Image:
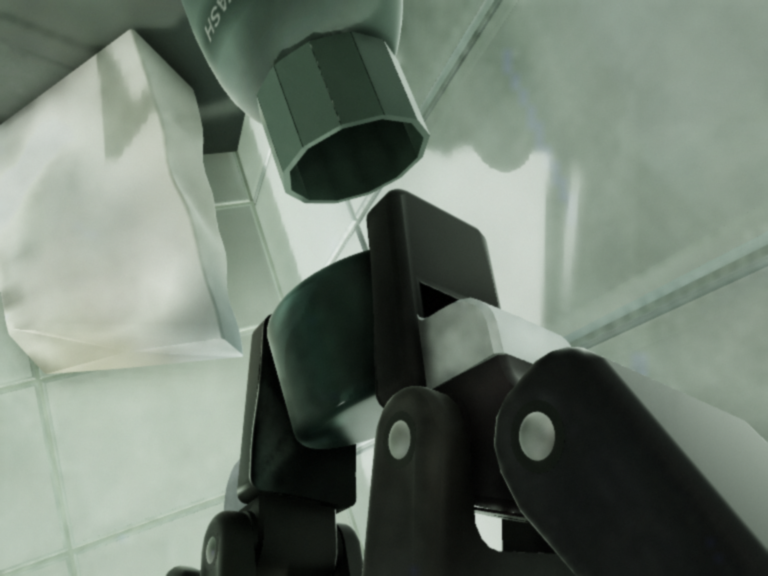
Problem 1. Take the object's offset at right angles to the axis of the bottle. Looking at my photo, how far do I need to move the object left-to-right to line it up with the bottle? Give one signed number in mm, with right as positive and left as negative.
+9.1 mm

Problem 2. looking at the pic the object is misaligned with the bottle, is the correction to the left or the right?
to the right

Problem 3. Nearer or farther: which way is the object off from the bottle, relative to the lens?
Nearer

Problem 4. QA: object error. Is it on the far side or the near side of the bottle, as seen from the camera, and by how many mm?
Near side, 4.6 mm

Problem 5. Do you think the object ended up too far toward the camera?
Yes

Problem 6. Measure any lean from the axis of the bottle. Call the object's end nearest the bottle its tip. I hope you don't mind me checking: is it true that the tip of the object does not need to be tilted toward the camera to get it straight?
No
